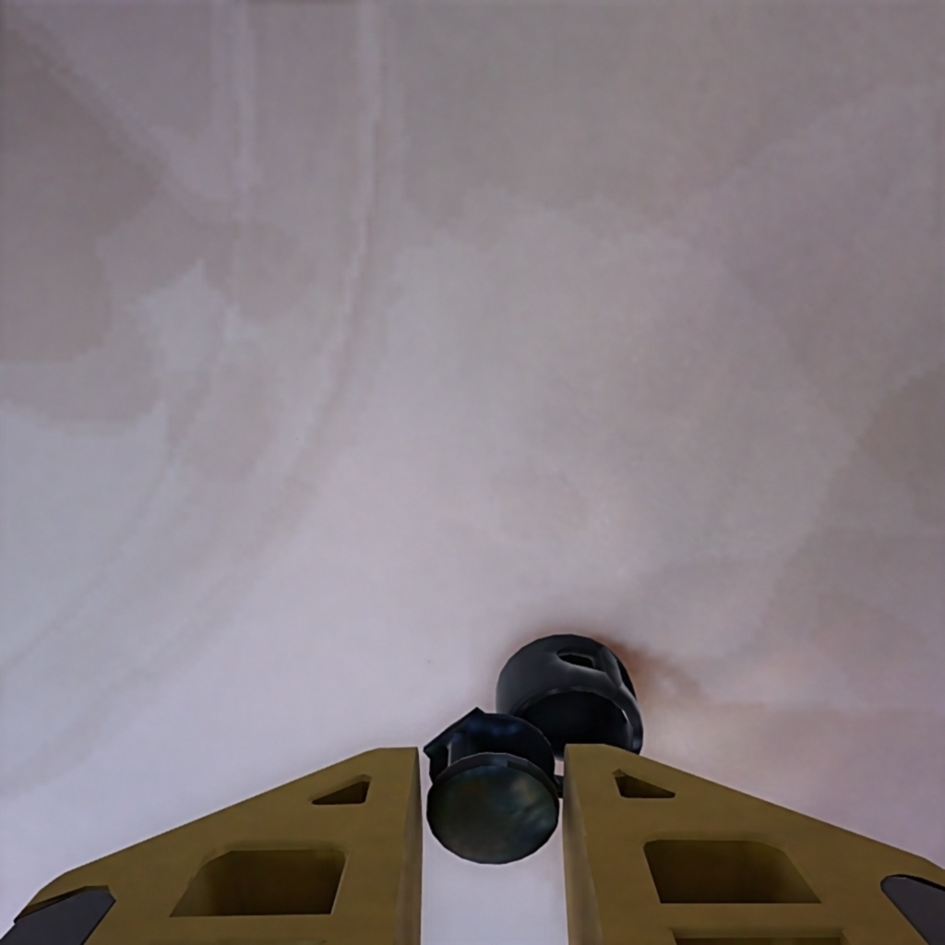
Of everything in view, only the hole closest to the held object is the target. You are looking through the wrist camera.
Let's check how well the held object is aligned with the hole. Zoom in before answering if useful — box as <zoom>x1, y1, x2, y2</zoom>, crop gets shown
<zoom>210, 465, 690, 945</zoom>
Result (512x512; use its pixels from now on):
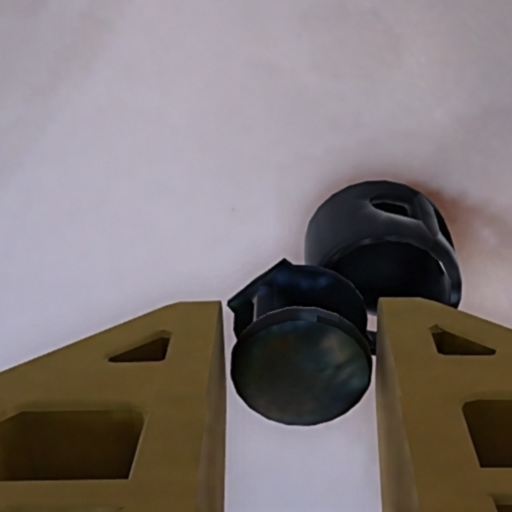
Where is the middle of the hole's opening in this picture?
(385, 296)
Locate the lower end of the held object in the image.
(300, 317)
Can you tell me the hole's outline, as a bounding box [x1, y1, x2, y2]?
[322, 242, 449, 348]
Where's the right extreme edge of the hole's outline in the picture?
(450, 289)
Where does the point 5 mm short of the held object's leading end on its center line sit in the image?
(301, 354)
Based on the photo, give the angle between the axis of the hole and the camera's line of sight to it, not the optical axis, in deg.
38 degrees
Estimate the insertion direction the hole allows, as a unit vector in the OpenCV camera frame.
[-0.01, -0.35, 0.94]
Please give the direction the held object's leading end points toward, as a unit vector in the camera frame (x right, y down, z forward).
[0.00, -0.38, 0.93]
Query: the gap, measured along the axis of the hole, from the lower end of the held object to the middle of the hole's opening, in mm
5.0 mm
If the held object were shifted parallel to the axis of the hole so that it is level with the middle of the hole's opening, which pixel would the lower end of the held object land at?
(298, 286)
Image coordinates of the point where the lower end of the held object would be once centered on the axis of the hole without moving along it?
(391, 328)
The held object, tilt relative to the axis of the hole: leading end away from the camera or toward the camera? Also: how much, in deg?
Toward, 1 degree
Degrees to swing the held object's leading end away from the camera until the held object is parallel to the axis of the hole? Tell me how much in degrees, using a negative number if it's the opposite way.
1
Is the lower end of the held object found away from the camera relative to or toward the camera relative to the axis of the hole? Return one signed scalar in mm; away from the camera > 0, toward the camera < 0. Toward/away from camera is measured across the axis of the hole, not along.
-2.5
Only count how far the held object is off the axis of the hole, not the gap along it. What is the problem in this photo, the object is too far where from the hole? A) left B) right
A
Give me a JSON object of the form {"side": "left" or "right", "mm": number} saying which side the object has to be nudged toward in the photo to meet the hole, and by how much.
{"side": "right", "mm": 8.9}
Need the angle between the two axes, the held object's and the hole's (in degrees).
2 degrees
